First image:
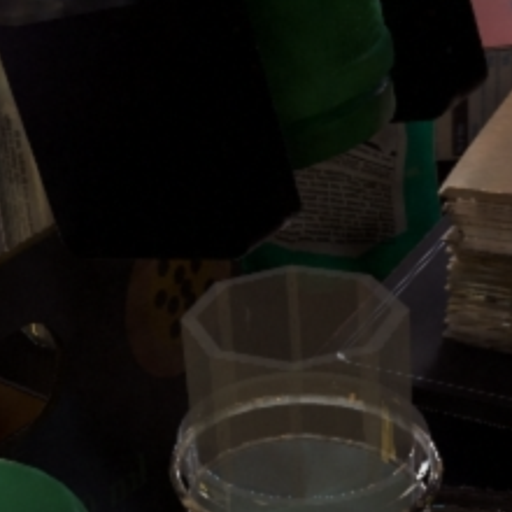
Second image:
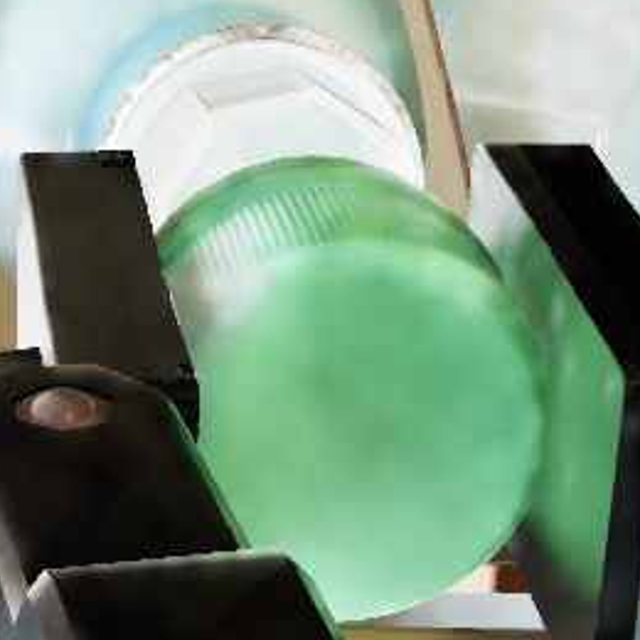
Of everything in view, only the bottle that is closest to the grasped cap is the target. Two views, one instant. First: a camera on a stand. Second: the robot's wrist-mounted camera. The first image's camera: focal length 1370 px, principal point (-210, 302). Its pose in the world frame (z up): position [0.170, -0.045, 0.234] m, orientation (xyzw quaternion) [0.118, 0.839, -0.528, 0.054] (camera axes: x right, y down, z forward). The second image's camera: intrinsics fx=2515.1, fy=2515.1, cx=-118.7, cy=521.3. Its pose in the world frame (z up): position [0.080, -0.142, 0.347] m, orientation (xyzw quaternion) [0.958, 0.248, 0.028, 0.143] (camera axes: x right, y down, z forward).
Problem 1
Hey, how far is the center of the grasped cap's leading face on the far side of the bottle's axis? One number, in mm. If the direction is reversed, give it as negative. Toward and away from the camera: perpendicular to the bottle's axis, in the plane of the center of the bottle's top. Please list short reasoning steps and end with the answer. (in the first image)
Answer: The first image: leading end at (254, 135), bottle at (291, 314)
The second image: leading end at (300, 333), bottle at (287, 230)
Let g be the gap along the axis, d the offset away from the first image's camera, and s the offset to the right in the first image
s ≈ -2.2 mm
In the first image it looks 17.0 mm out along the axis: 0.87 g + 0.49 d = 17.0
In the second image it looks -3.5 mm across the axis (right is positive): -1.0 d + 0.03 s = -3.5
Solving: g = 17.6 mm, d = 3.4 mm
Final answer: 3.4

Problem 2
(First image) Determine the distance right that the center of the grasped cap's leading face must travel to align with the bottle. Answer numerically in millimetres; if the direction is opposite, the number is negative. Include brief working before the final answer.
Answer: Leading end at (254, 135), bottle at (291, 314)
Gap along the axis ≈ 17.6 mm
Pushed straight on, it lands at (266, 299)
Its miss has a component of 24.0 px left
Scale that way ≈ 10.75 px/mm
Offset = 24.0 / 10.75 = 2.2 mm
Final answer: 2.2

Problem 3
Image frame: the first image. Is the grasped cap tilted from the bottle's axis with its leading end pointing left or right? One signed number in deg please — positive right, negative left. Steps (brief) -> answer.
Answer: Leading end at (254, 135)
10 mm back along its center line: (232, 35)
If it were straight, that would be at (246, 34)
The difference has a component of 14.5 px left
At about 11.54 px/mm, that's 14.5 / 11.54 = 1.3 mm
Its rear end leans asin(1.3 / 10) = 7° that way, so its leading end points right
Final answer: 7

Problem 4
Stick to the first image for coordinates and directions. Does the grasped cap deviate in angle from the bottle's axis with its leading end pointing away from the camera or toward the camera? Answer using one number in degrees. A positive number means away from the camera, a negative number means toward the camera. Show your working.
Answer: Leading end at (254, 135)
10 mm back along its center line: (232, 35)
If it were straight, that would be at (246, 34)
The difference has a component of 2.0 px away from the camera
At about 3.48 px/mm, that's 2.0 / 3.48 = 0.6 mm
Its rear end leans asin(0.6 / 10) = 3° that way, so its leading end points toward the camera
Final answer: -3
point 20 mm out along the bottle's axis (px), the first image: (278, 123)
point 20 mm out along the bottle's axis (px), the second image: (329, 284)
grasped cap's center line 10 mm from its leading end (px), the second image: (325, 388)
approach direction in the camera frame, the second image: [0.02, -0.29, 0.96]
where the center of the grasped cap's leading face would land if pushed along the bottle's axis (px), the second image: (266, 281)

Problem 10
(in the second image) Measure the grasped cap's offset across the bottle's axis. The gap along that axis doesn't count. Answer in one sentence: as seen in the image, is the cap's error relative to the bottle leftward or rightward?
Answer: Its error is leftward.
